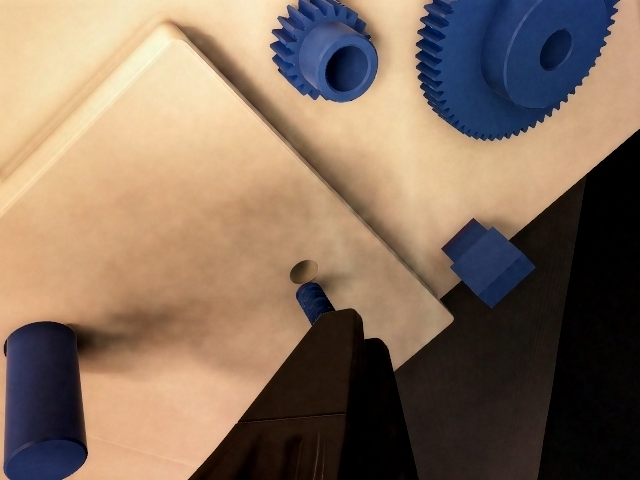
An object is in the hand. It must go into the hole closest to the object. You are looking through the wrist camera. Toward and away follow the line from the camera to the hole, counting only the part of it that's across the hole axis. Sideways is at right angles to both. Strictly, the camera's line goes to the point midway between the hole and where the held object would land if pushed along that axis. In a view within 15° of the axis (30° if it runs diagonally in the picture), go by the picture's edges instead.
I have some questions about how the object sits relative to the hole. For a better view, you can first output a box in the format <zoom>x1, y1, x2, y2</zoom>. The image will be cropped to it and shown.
<zoom>260, 240, 360, 340</zoom>
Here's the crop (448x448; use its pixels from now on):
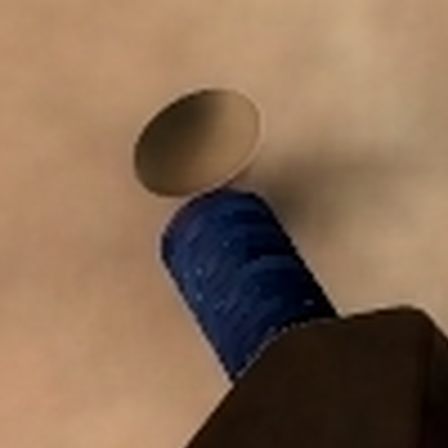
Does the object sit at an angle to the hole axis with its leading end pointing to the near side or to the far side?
far side
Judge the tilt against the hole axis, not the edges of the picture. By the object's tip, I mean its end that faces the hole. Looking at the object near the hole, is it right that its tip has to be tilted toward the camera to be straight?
Yes
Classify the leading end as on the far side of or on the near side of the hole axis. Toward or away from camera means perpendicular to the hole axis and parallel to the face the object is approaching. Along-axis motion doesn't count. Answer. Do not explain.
far side
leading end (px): (215, 234)
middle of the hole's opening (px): (198, 145)
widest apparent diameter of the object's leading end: 120 px
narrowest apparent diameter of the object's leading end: 90 px
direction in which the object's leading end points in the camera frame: [-0.36, -0.49, 0.80]
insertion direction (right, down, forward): [-0.40, -0.57, 0.72]
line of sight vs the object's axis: 41°
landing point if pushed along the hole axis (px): (204, 216)
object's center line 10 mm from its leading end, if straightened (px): (274, 332)
